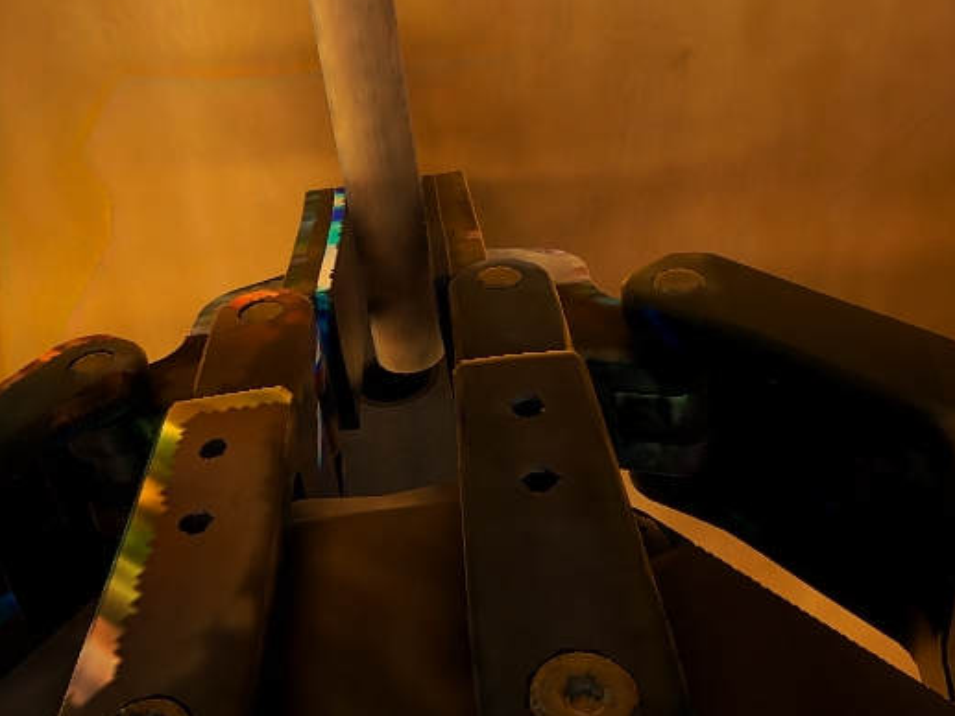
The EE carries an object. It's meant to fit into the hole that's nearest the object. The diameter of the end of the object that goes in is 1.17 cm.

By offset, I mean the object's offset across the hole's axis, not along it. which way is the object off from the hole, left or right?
right
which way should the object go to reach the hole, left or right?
left
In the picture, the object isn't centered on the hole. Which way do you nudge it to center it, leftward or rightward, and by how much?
Leftward, 3.6 mm
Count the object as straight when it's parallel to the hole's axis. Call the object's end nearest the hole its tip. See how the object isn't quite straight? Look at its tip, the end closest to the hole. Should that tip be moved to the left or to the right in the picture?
Right
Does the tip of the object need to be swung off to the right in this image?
Yes.
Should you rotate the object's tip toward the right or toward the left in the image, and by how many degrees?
Toward the right, 4°
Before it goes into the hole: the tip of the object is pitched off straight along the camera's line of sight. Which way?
Toward the lens
